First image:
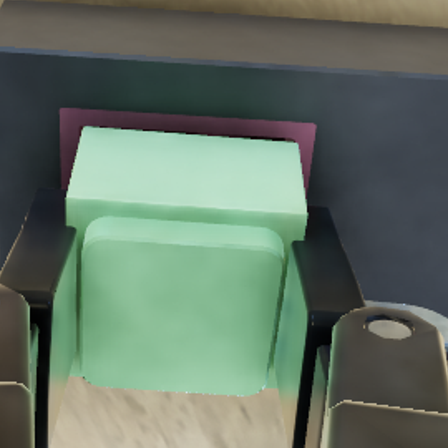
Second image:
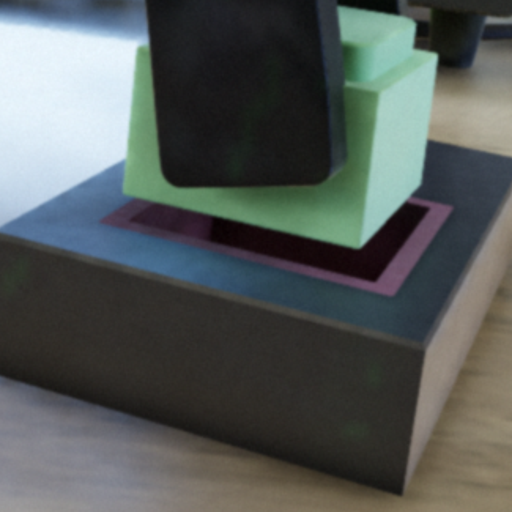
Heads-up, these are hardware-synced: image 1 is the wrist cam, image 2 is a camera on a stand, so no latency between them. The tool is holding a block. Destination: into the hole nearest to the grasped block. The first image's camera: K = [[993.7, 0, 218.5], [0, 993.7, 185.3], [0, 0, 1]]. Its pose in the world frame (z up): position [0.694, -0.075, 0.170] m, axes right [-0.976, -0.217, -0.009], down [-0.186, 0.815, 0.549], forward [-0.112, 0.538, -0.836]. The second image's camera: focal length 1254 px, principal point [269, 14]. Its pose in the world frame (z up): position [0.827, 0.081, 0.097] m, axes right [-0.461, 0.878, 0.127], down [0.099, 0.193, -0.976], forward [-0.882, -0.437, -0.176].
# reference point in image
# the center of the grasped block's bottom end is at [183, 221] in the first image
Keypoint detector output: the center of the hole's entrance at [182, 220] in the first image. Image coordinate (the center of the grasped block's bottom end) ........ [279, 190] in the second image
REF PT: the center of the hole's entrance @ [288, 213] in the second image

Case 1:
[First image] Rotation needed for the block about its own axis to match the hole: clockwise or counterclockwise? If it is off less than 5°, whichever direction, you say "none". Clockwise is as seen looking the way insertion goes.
none
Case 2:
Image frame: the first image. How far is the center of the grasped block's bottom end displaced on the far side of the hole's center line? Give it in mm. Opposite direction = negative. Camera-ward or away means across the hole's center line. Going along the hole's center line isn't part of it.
-2
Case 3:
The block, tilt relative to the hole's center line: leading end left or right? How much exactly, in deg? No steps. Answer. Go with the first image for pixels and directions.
0°
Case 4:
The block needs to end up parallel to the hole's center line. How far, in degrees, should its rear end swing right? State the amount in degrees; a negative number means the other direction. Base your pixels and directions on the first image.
0
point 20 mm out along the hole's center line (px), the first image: [176, 301]
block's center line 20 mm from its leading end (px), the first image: [179, 304]
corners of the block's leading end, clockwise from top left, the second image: [121, 195], [216, 142], [421, 185], [359, 250]
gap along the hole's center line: 3 mm
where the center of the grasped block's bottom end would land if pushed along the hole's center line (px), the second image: [277, 210]
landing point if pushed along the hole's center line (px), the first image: [184, 211]
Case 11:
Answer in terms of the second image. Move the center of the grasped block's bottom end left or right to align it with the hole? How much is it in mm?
right, 2 mm
